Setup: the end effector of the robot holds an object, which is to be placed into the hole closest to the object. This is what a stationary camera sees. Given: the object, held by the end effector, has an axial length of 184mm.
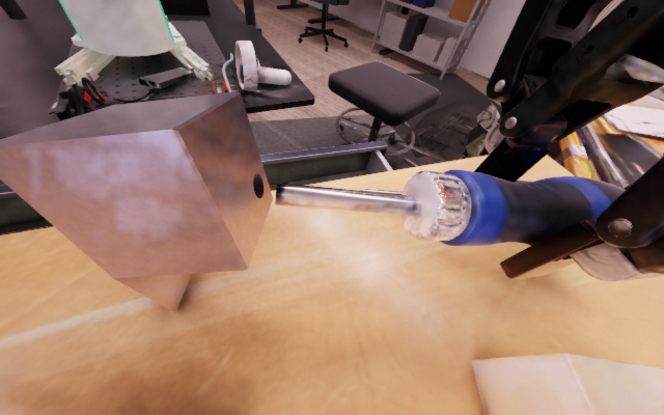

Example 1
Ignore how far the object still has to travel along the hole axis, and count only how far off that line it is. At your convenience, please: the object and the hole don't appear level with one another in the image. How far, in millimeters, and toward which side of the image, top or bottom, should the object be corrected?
Toward the top, 3.2 mm

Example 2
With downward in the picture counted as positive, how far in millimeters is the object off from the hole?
+3.2 mm

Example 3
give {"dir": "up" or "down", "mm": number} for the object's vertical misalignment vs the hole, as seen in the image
{"dir": "down", "mm": 3.2}

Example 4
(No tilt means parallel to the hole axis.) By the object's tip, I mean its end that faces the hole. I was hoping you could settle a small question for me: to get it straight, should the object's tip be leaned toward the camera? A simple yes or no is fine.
No

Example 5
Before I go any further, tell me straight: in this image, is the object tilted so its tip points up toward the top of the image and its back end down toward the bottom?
Yes

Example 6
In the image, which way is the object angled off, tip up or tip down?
Tip up

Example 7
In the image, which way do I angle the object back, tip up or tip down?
Tip down
